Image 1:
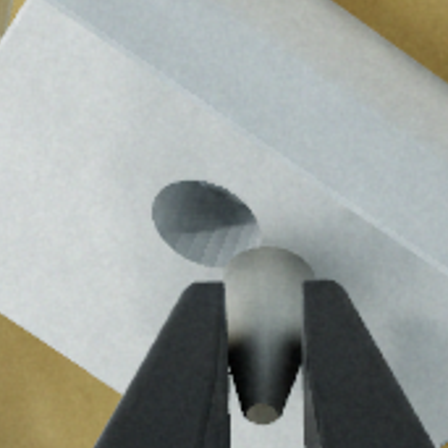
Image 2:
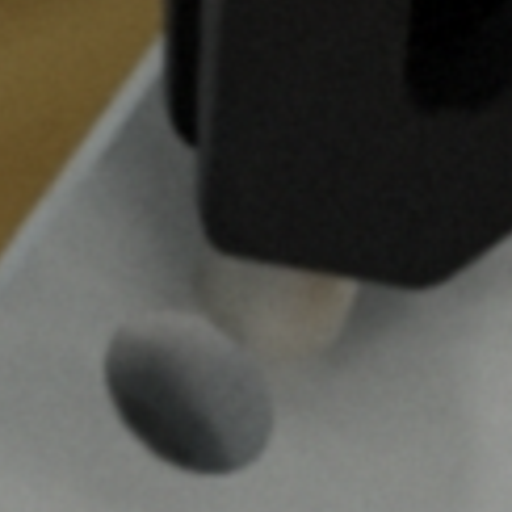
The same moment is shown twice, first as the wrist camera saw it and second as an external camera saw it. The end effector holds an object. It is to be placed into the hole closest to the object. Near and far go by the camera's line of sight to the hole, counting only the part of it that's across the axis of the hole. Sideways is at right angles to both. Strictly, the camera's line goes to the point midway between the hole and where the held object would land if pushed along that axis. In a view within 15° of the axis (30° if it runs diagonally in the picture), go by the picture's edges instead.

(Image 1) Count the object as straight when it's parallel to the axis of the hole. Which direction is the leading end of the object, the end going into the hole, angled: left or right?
left
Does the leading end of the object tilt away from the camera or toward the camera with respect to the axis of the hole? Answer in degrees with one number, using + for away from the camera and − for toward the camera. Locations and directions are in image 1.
+8.3
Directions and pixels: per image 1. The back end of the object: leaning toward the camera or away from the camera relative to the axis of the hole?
Toward
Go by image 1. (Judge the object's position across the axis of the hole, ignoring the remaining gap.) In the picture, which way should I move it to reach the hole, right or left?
left
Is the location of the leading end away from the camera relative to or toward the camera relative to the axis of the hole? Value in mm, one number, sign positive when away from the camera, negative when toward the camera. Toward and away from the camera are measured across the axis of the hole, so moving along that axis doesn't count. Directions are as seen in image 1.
+2.4
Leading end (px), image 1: [268, 284]
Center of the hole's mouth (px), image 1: [205, 225]
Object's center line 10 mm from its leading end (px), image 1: [264, 370]
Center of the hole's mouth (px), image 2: [189, 391]
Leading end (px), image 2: [263, 303]
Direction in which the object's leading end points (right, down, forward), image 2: [-0.41, 0.70, 0.59]
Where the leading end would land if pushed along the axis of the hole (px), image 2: [253, 314]
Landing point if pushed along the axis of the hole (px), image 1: [271, 274]
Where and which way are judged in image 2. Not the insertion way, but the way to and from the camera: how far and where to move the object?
7.6 mm closer to the camera
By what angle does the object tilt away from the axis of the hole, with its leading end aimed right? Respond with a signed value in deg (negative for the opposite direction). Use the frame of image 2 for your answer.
+12.1
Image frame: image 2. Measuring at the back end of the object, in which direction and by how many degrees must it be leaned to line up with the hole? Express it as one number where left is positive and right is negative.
-12.1°
